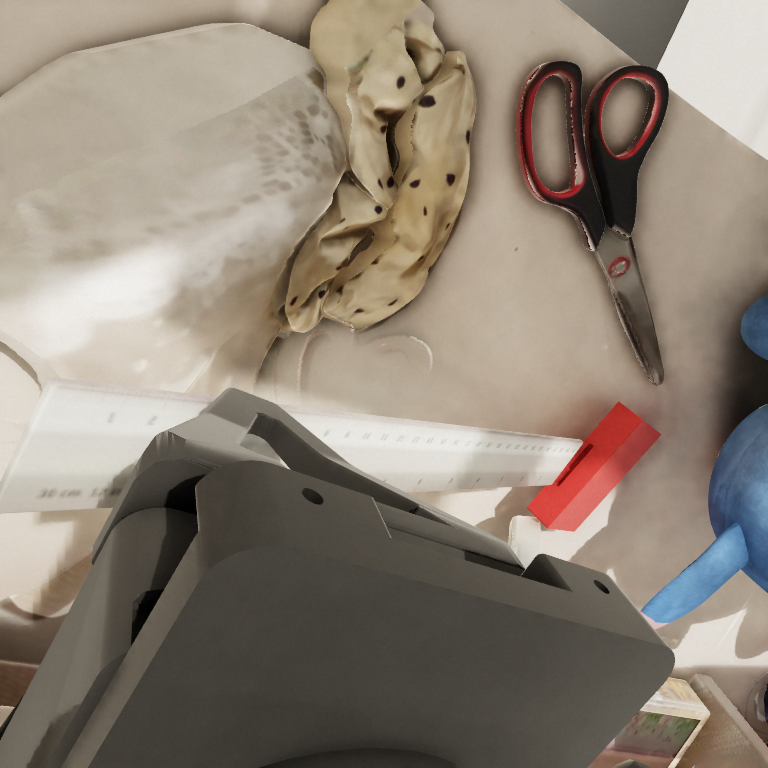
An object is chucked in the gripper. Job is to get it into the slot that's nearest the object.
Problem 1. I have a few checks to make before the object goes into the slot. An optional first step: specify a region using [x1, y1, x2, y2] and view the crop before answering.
[450, 360, 620, 530]
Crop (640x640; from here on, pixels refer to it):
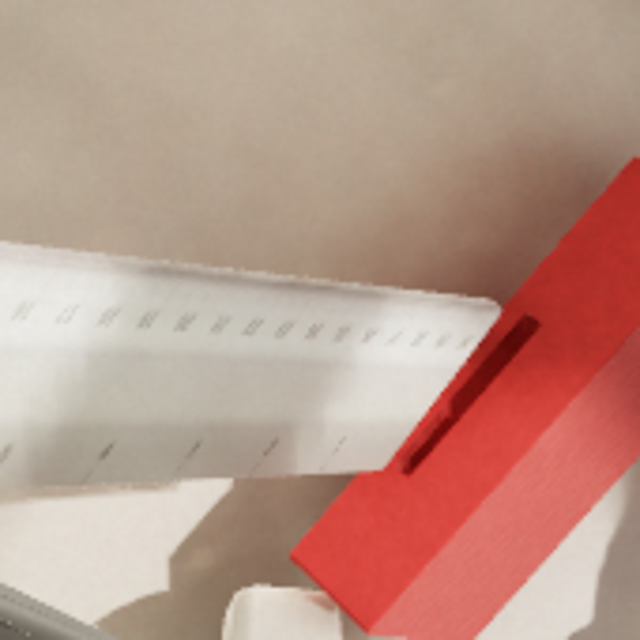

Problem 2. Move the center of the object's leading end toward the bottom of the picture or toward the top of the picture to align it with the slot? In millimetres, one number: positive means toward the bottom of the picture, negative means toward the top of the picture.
-0.3

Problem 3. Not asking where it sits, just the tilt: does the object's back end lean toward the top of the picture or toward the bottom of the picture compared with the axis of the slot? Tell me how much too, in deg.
7° down

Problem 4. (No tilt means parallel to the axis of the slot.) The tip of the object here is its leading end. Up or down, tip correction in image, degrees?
Down 7°

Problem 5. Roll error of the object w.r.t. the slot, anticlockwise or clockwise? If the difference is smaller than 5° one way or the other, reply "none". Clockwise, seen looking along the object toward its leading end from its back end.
none

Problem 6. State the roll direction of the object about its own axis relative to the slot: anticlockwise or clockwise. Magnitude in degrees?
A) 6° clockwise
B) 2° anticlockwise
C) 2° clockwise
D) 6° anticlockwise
B

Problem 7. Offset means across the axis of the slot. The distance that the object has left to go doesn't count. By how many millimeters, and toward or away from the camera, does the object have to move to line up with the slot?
2.3 mm away from the camera.

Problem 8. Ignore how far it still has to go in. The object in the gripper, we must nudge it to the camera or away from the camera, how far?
Away from the camera, 2.3 mm.

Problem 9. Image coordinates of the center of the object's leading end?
(437, 386)

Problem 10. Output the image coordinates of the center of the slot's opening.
(467, 395)

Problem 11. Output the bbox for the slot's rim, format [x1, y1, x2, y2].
[393, 311, 542, 478]

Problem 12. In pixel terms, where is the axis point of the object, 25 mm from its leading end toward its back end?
(379, 384)

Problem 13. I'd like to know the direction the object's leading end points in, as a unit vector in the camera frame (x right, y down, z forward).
[0.58, 0.11, 0.81]

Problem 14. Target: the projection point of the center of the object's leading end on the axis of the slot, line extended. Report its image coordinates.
(424, 379)

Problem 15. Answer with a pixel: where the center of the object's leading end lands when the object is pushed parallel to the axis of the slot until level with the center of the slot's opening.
(479, 402)

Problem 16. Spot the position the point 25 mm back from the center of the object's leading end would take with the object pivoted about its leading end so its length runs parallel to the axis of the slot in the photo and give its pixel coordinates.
(381, 365)

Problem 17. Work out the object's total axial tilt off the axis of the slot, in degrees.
7
